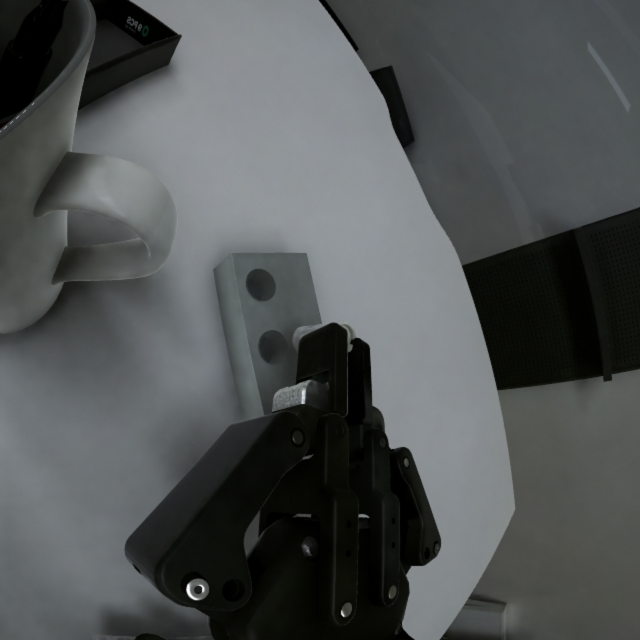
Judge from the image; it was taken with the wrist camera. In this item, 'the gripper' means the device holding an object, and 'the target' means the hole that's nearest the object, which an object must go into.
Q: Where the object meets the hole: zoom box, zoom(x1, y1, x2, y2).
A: zoom(240, 290, 350, 400)
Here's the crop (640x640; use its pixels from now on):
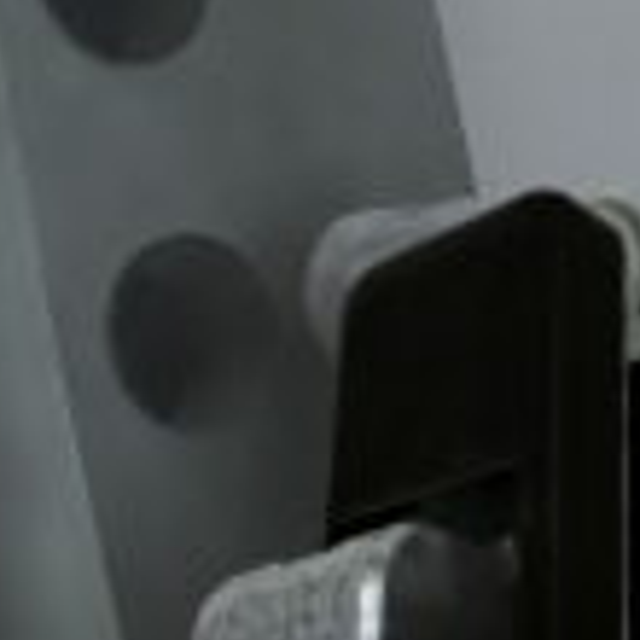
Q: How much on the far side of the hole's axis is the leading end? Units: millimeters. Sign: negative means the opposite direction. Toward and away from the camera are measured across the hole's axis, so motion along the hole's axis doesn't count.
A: 4.5
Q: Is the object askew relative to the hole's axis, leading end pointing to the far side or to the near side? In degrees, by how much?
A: 3° to the near side
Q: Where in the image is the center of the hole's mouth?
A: (196, 333)
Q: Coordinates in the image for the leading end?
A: (370, 297)
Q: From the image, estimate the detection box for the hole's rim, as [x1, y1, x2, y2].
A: [106, 233, 281, 434]
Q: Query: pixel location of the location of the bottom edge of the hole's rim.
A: (221, 432)
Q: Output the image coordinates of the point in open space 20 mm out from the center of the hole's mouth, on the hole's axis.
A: (319, 302)
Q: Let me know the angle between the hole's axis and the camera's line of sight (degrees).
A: 31
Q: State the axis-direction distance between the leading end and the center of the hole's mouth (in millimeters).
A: 20.9
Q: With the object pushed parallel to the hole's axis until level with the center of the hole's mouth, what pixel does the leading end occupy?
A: (238, 330)
